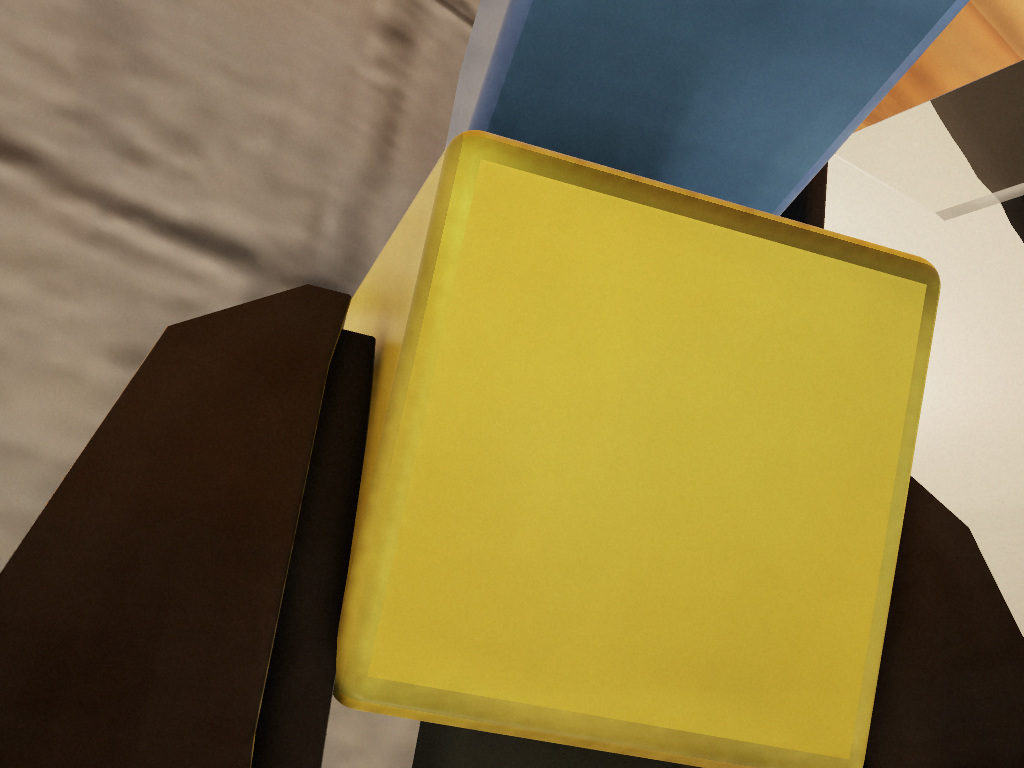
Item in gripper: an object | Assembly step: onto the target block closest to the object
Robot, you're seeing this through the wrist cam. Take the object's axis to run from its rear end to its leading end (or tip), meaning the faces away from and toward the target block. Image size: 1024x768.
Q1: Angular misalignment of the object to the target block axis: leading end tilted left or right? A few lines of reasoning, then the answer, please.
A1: Leading end at [560, 279]
20 mm back along its center line: [507, 533]
If it were straight, that would be at [528, 526]
The difference has a component of 23.1 px left
At about 13.68 px/mm, that's 23.1 / 13.68 = 1.7 mm
Its rear end leans asin(1.7 / 20) = 5° that way, so its leading end points right
Answer: Right
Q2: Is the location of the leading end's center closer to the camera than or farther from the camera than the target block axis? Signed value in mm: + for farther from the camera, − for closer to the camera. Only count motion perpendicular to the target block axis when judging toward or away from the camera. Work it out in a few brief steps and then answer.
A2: Leading end at [560, 279], target block at [638, 165]
Gap along the axis ≈ 11.6 mm
Pushed straight on, it lands at [576, 156]
Its miss has a component of 2.3 px closer to the camera
Scale that way ≈ 7.3 px/mm
Offset = 2.3 / 7.3 = 0.3 mm
Answer: -0.3
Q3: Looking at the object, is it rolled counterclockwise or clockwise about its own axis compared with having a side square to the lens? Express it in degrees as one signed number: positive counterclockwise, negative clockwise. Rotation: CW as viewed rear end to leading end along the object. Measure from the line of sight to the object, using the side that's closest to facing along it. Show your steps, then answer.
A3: Across its leading end, its midline runs from [385, 233] to [723, 322]
Square to the camera, that would run from [385, 243] to [736, 316]
So it's rolled about 14° clockwise
Answer: -14
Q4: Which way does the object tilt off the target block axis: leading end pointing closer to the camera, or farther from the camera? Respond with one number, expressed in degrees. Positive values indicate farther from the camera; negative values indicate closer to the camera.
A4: -17
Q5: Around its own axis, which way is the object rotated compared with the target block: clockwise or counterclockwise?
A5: Clockwise
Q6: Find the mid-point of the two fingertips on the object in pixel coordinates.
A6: [552, 447]
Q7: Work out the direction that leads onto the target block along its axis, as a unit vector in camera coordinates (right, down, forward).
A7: [0.13, -0.91, 0.40]
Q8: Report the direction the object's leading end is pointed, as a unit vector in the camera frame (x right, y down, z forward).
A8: [0.21, -0.97, 0.11]
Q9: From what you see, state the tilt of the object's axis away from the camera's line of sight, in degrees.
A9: 78 deg
